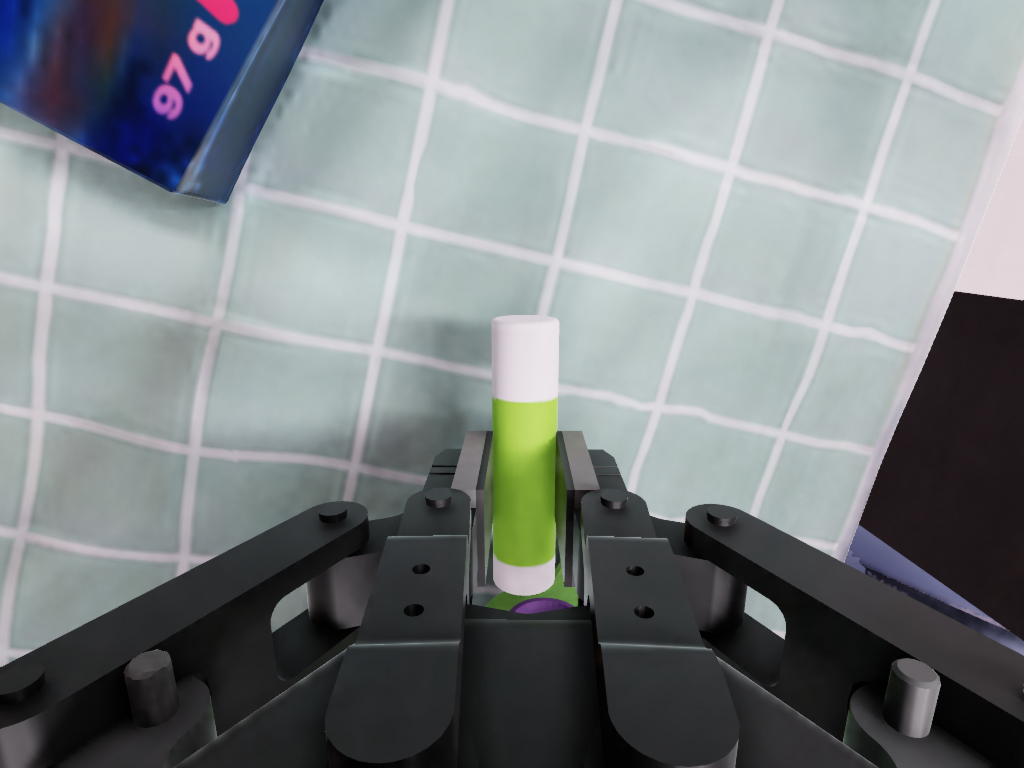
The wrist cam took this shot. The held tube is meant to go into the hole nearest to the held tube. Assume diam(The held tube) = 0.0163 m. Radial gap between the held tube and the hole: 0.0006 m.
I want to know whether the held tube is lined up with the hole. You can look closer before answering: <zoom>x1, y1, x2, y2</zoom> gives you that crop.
<zoom>320, 310, 720, 710</zoom>
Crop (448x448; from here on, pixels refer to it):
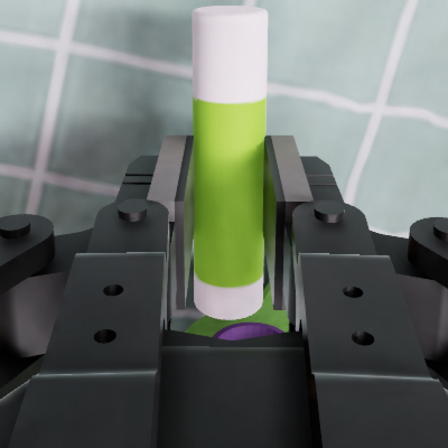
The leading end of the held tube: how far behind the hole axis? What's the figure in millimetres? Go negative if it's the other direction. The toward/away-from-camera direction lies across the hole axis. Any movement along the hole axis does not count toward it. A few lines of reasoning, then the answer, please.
Leading end at [228, 302], hole at [252, 347]
Gap along the axis ≈ 7.3 mm
Pushed straight in, it lands at [228, 329]
Its miss has a component of 18.0 px away from the viewer
Scale that way ≈ 2.6 px/mm
Offset = 18.0 / 2.6 = 6.9 mm
So: +6.9
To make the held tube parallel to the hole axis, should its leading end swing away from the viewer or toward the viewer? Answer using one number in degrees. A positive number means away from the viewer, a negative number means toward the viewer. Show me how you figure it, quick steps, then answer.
If it were straight, the held tube would be seen about 58° from end-on
It's seen about 60° from end-on
Its tail end leans 60 - 58 = 2° away from the viewer, so its leading end points toward the viewer
So: +2
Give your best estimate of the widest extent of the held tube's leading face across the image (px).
69 px
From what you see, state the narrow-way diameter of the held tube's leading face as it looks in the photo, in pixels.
36 px
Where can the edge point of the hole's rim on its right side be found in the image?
[290, 349]
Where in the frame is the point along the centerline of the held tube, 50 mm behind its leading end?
[229, 98]
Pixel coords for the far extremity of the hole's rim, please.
[251, 325]
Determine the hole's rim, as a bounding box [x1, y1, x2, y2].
[214, 325, 290, 372]
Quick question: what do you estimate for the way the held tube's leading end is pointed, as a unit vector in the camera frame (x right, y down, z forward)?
[0.00, 0.97, 0.22]
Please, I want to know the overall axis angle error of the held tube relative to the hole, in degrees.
2°
